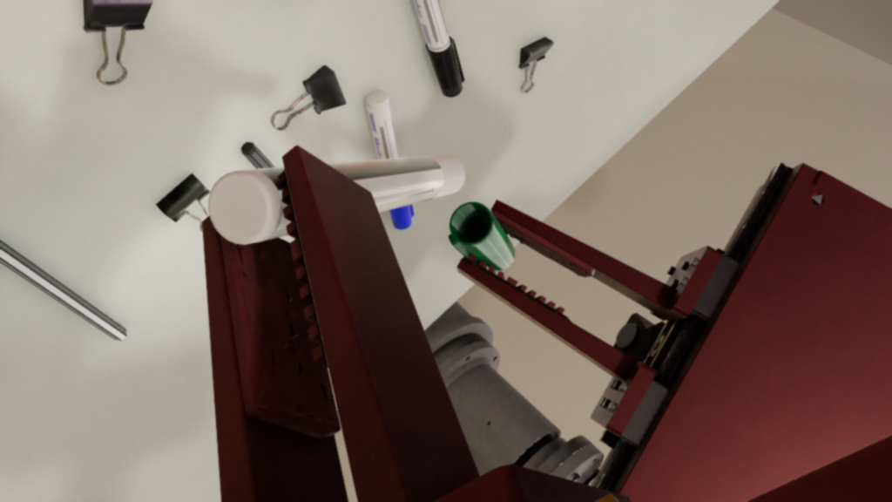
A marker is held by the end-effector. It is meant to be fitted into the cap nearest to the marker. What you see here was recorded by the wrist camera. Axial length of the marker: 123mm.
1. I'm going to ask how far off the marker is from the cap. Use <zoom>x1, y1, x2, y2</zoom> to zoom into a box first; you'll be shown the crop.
<zoom>360, 70, 580, 290</zoom>
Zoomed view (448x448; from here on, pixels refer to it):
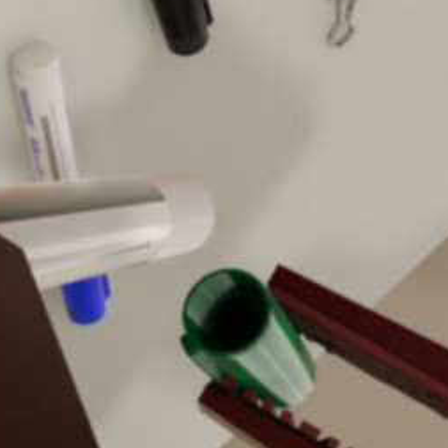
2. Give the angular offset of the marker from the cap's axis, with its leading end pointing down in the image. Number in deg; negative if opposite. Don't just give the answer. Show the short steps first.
Leading end at (177, 213)
50 mm back along its center line: (62, 231)
If it were straight, that would be at (69, 82)
The difference has a component of 135.6 px down in the image
At about 6.93 px/mm, that's 135.6 / 6.93 = 19.6 mm
Its rear end leans asin(19.6 / 50) = 23° that way, so its leading end points up in the image
=> -23
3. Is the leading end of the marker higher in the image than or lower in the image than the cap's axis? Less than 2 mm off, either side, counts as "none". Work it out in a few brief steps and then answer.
Leading end at (177, 213), cap at (226, 311)
Gap along the axis ≈ 18.7 mm
Pushed straight in, it lands at (208, 250)
Its miss has a component of 63.3 px up in the image
Scale that way ≈ 5.44 px/mm
Offset = 63.3 / 5.44 = 11.6 mm
=> Higher
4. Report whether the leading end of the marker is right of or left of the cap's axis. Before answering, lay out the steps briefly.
Leading end at (177, 213), cap at (226, 311)
Gap along the axis ≈ 18.7 mm
Pushed straight in, it lands at (208, 250)
Its miss has a component of 17.6 px left
Scale that way ≈ 5.56 px/mm
Offset = 17.6 / 5.56 = 3.2 mm
=> Left
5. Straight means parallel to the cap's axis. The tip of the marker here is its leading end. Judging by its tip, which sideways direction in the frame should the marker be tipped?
Left
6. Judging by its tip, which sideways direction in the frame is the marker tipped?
Right
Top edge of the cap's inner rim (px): (225, 272)
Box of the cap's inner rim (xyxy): [186, 272, 266, 352]
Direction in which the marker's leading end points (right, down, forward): [0.31, -0.15, 0.94]
